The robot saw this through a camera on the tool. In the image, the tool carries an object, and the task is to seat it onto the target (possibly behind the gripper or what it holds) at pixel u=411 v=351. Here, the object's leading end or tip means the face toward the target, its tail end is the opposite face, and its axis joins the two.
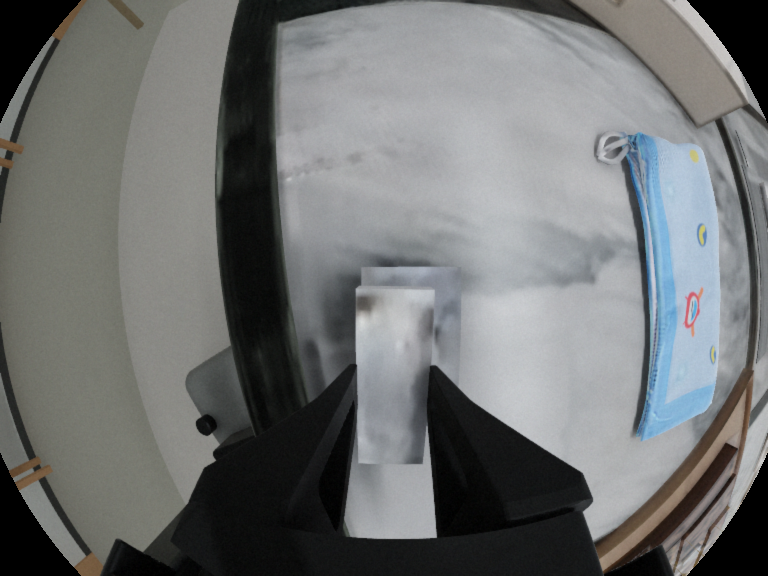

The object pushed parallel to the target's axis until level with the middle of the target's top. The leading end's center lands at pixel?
(392, 371)

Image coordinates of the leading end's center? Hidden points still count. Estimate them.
(392, 377)

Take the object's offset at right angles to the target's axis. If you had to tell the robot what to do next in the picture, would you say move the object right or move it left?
I'd say move it right.

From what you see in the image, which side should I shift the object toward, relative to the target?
The right

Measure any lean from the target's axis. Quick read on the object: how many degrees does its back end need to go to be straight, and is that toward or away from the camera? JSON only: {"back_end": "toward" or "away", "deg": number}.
{"back_end": "toward", "deg": 5}

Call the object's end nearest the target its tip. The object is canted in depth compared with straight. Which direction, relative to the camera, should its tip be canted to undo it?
Away from the camera

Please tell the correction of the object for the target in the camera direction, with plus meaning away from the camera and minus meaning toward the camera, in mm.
-8 mm

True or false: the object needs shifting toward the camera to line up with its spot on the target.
True

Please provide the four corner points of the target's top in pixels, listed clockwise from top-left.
(360, 266), (462, 266), (456, 425), (363, 427)

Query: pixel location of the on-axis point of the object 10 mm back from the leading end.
(392, 387)

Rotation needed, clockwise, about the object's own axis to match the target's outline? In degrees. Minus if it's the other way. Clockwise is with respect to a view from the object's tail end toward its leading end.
-1

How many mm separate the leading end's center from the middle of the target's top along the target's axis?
Hard to tell when looking along the axis: probably 6 to 21 mm. A look from the side would settle it.

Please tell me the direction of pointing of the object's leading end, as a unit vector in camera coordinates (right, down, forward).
[0.02, -0.10, 0.99]

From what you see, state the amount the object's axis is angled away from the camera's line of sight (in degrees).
24°

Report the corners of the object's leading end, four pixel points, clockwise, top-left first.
(359, 285), (430, 286), (420, 449), (360, 448)
